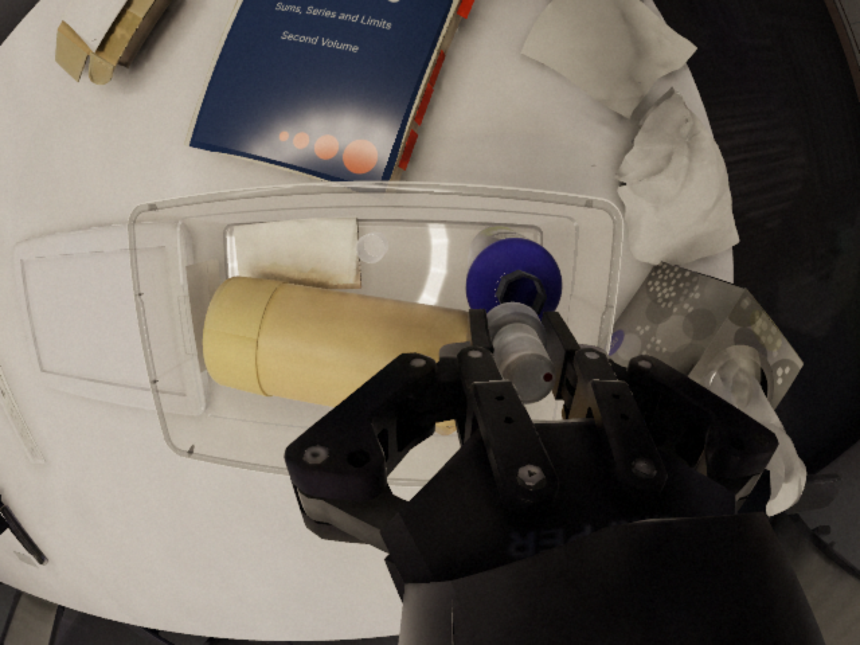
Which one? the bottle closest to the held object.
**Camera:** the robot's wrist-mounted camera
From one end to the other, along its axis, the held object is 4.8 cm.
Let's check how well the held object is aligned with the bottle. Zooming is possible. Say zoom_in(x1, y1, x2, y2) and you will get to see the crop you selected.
zoom_in(400, 220, 600, 420)
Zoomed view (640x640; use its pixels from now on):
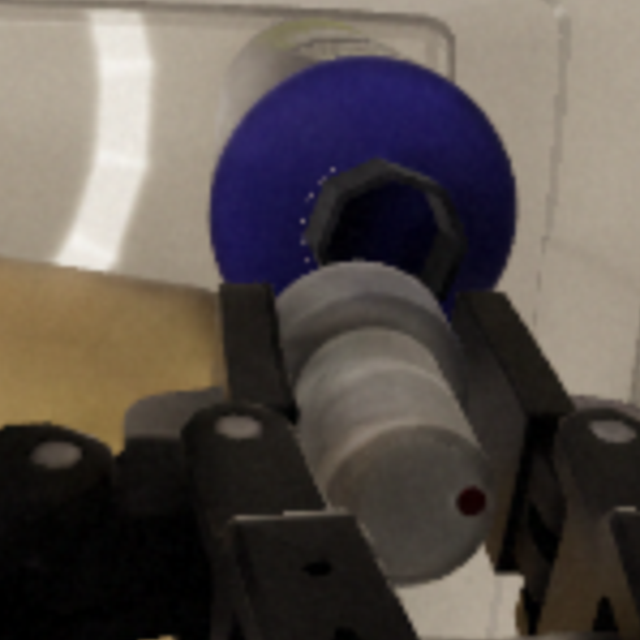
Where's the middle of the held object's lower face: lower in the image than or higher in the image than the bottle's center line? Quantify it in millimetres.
lower, 13 mm
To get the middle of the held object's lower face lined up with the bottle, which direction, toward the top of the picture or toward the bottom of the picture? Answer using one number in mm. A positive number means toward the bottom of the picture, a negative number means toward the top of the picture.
-13
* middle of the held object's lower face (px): (352, 358)
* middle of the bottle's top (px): (393, 247)
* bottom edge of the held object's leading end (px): (346, 452)
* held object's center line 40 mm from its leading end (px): (413, 478)
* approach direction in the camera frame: [0.01, -0.28, 0.96]
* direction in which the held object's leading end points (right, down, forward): [0.02, -0.30, 0.95]
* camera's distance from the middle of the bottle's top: 18.6 cm
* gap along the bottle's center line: 12 mm
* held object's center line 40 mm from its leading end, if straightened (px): (417, 470)
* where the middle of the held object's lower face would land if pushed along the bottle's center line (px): (338, 333)
